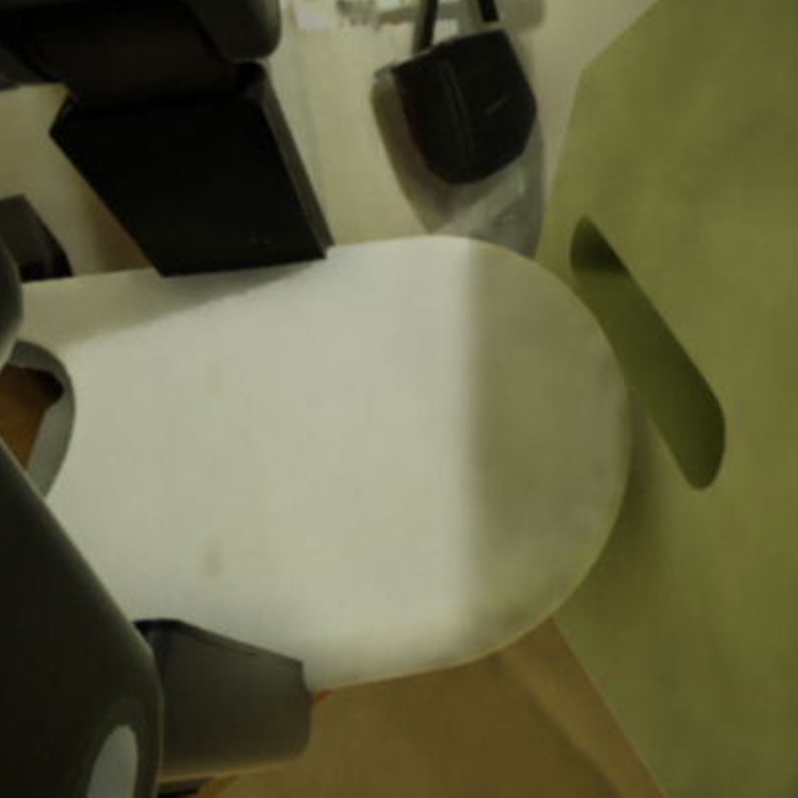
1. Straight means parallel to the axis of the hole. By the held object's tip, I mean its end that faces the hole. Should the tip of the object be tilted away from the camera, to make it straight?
Yes
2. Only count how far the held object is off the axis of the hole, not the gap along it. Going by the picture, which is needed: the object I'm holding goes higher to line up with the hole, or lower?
higher
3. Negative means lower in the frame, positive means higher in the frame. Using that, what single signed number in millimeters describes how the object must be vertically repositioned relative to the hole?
+8.2 mm
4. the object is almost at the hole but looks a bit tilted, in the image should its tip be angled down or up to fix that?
its tip should be angled down.
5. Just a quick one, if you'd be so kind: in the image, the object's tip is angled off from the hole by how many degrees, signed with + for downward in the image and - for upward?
-12°
